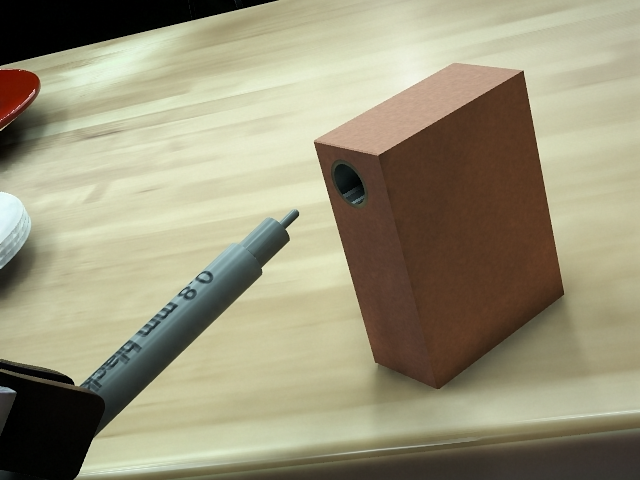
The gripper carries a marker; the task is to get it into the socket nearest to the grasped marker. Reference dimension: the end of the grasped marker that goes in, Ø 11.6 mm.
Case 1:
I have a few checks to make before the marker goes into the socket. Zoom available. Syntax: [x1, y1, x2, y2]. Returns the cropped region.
[160, 120, 410, 370]
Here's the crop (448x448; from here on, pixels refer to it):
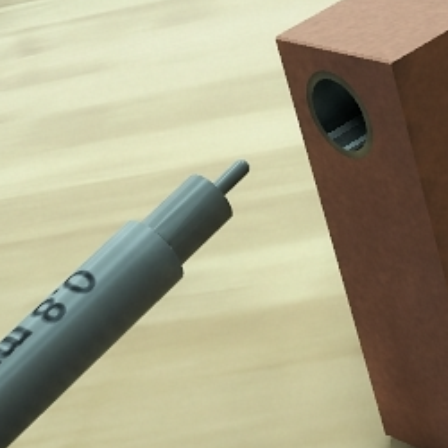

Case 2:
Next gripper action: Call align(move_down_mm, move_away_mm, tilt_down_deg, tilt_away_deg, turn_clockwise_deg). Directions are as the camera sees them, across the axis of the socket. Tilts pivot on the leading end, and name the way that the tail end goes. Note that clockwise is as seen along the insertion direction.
align(0.9, 2.2, -12, -4, 0)

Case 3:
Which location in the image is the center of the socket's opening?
(339,115)

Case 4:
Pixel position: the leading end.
(246,162)

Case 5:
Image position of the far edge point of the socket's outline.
(321,125)

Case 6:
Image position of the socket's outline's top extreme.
(318,80)

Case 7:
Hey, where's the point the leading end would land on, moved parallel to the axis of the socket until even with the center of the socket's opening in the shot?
(342,106)
